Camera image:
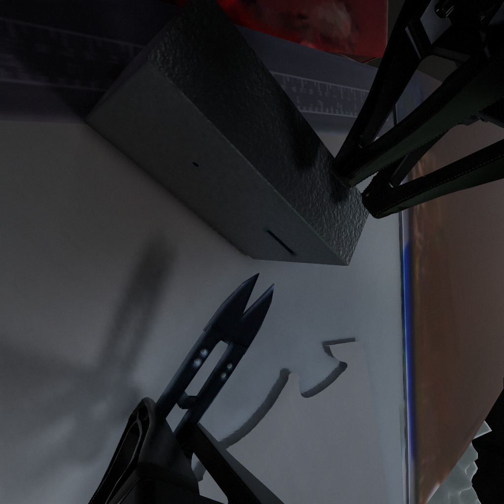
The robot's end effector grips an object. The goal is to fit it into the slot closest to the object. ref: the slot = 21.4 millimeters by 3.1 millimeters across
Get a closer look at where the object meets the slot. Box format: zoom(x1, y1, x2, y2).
zoom(110, 170, 410, 470)
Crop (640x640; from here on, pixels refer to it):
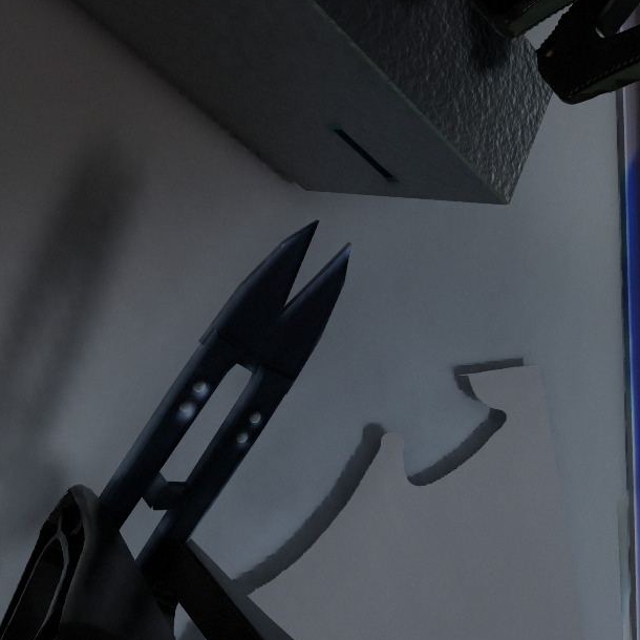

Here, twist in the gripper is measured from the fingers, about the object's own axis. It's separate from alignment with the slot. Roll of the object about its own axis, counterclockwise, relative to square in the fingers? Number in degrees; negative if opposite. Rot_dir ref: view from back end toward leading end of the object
1

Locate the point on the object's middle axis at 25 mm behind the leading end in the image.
[272, 324]

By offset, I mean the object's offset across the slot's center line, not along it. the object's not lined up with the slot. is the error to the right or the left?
to the right

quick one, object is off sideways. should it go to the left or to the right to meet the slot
to the left

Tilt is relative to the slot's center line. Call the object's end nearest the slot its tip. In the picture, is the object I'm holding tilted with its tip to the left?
No

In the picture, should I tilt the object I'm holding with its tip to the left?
Yes

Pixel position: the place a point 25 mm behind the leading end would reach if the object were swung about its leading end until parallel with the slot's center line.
[286, 331]

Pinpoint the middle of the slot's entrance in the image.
[363, 154]

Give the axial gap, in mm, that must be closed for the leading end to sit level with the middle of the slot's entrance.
22.6 mm

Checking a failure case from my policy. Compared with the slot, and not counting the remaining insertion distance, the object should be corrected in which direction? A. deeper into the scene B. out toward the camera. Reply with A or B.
A

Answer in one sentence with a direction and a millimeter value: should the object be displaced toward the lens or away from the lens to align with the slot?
It should be displaced 5.8 mm away from the lens.

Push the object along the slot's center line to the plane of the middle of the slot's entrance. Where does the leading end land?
[373, 148]

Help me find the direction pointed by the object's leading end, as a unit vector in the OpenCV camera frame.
[0.55, -0.83, 0.11]

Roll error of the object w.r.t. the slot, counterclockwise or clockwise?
Counterclockwise

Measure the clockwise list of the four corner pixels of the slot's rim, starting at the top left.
[332, 129], [341, 129], [393, 177], [384, 177]

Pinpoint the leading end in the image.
[334, 231]

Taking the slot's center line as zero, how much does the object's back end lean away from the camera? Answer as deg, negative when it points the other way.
12

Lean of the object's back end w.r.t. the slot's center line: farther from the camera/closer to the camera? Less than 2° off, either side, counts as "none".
Farther

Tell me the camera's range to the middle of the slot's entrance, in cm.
18.3 cm

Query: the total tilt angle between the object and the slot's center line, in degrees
14
